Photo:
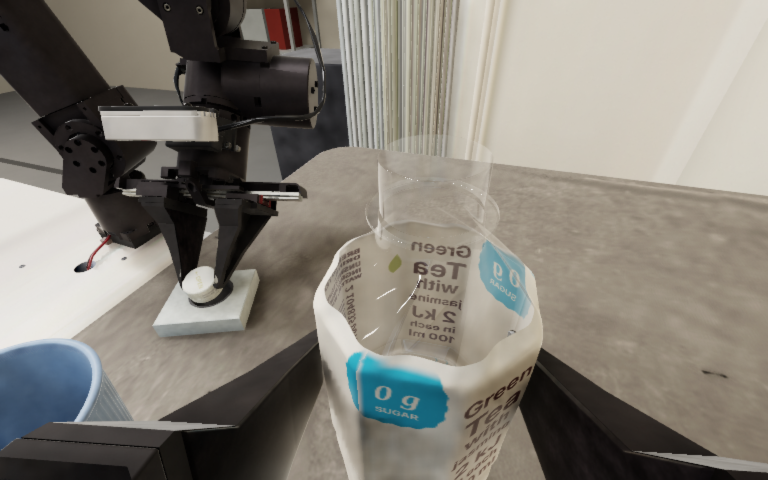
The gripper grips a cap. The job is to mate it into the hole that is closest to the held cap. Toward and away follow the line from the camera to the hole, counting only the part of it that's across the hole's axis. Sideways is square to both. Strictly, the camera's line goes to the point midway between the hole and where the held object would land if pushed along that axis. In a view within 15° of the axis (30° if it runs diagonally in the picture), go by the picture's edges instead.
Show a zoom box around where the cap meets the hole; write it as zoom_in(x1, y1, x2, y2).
zoom_in(170, 250, 270, 350)
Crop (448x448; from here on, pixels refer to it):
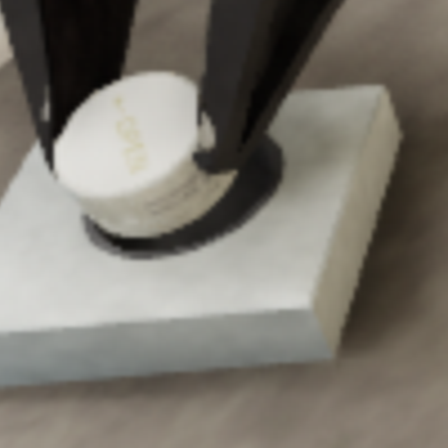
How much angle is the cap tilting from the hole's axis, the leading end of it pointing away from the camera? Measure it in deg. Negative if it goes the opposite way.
11
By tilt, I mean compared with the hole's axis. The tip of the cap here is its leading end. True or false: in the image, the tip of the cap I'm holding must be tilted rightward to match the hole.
False
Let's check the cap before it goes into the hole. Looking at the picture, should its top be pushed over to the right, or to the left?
Right
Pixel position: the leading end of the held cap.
[165, 172]
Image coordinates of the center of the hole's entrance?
[185, 188]
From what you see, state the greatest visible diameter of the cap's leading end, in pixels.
164
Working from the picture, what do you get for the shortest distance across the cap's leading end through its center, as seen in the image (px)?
109
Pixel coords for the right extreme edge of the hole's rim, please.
[270, 152]
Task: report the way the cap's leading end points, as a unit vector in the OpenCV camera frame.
[0.05, 0.64, 0.77]
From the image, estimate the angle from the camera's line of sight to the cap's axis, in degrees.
43
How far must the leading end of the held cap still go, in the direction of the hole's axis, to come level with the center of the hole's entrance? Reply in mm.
5 mm
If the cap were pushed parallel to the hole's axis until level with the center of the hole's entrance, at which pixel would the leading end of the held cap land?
[173, 190]
